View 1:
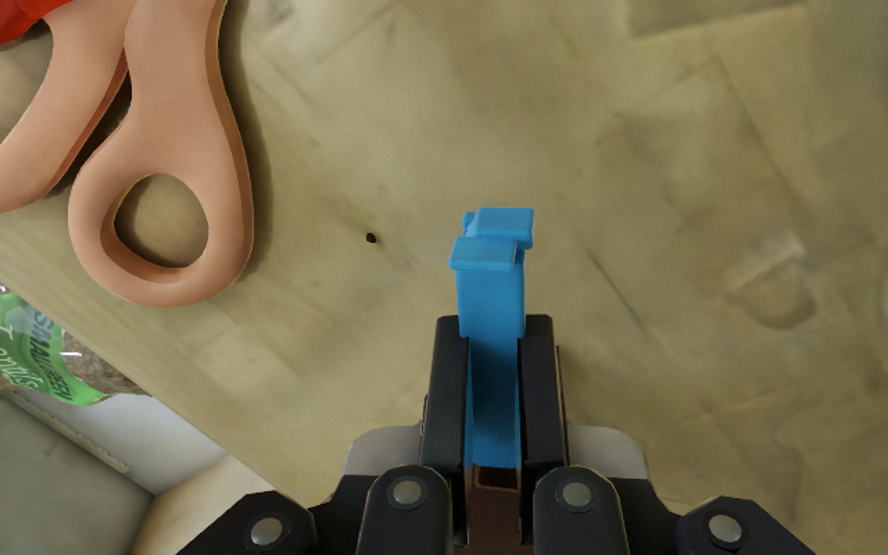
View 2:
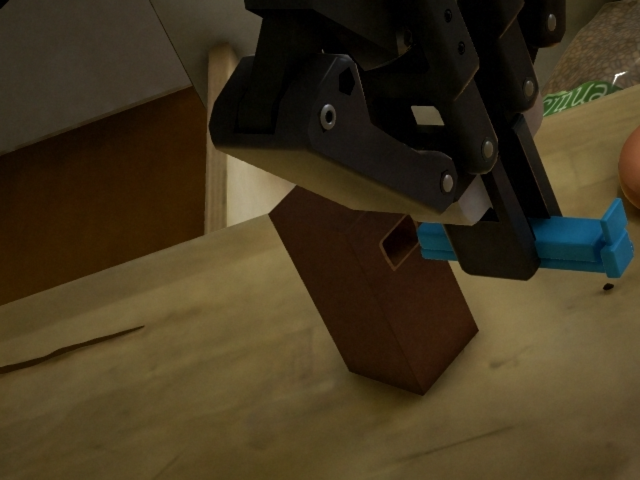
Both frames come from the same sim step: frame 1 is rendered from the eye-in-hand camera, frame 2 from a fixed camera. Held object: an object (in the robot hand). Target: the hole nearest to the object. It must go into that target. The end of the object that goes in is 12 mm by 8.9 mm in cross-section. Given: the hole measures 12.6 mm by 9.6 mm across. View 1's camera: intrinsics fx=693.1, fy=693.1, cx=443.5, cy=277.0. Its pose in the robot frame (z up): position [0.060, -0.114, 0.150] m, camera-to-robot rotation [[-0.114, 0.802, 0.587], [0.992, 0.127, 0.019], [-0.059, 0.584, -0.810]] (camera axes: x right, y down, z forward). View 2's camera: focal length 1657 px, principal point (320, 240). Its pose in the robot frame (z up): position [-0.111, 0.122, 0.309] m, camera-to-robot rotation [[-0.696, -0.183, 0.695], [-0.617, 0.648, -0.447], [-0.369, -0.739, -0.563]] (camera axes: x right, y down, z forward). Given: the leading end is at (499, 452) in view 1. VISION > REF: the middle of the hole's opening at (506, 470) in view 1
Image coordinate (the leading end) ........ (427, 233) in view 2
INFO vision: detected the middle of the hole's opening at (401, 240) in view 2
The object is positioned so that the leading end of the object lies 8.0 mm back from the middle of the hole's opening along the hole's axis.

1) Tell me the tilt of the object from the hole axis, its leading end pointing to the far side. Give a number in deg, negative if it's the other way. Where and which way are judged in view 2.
-7

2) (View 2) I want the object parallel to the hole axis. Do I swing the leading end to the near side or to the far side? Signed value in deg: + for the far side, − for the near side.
7

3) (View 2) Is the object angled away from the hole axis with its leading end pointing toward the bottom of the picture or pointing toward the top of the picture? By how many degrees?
Down, 8°

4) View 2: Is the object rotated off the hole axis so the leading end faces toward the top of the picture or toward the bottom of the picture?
Down

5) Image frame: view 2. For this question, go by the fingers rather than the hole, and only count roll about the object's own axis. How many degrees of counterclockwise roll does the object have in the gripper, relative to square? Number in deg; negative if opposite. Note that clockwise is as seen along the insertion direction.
-5

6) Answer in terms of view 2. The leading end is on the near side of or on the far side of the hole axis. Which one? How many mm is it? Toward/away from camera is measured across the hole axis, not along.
Far side, 0.4 mm

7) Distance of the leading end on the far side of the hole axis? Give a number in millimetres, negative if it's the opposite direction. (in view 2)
0.4

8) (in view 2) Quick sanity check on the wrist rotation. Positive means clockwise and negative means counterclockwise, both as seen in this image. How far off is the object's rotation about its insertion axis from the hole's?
6°

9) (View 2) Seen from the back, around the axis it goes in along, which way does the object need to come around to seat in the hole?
Counterclockwise
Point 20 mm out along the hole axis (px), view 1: (522, 409)
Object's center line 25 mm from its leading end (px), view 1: (495, 367)
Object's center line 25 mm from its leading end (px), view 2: (508, 239)
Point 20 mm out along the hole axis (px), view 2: (457, 254)
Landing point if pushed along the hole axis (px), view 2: (405, 228)
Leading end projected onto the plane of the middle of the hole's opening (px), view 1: (493, 476)
